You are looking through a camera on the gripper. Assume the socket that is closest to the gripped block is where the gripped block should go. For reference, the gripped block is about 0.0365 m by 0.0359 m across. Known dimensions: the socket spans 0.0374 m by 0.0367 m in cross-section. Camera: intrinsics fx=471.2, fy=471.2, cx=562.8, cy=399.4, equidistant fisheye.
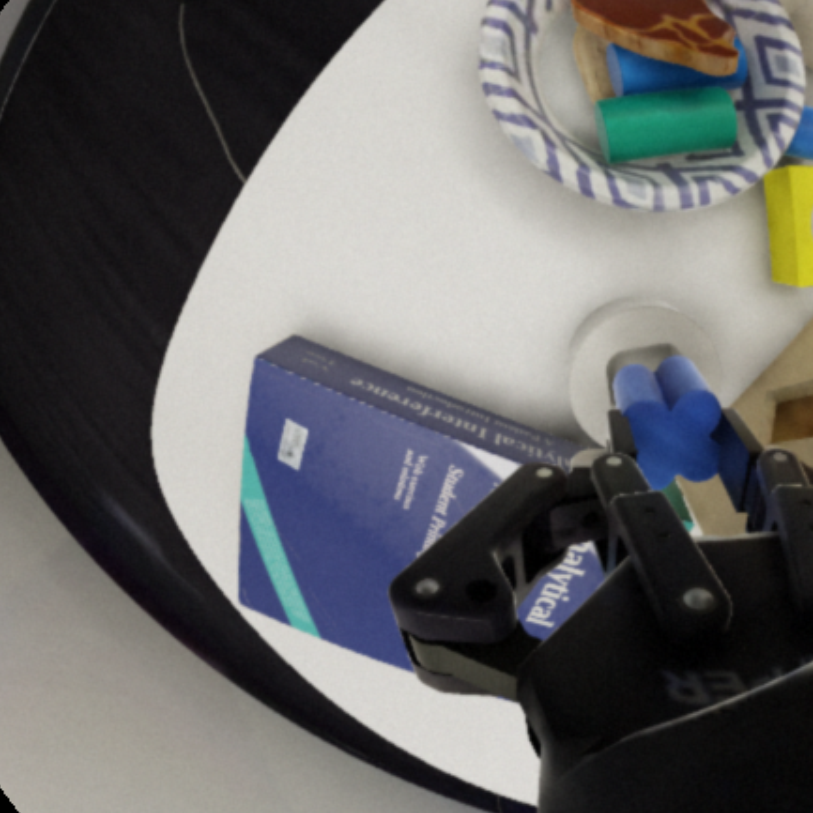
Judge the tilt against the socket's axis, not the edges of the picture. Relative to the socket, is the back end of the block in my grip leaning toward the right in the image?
No

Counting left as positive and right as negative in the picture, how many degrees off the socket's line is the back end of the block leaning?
4°

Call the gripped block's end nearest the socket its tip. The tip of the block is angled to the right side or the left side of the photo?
It is angled to the right side.

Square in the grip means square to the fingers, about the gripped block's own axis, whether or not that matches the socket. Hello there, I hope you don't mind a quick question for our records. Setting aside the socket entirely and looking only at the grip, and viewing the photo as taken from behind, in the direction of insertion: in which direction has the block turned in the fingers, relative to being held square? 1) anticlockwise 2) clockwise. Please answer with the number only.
1

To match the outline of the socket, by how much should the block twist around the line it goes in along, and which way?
Clockwise, 3°.

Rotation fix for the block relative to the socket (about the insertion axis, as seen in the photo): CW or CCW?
CW

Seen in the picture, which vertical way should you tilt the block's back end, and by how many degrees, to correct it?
Up, 2°
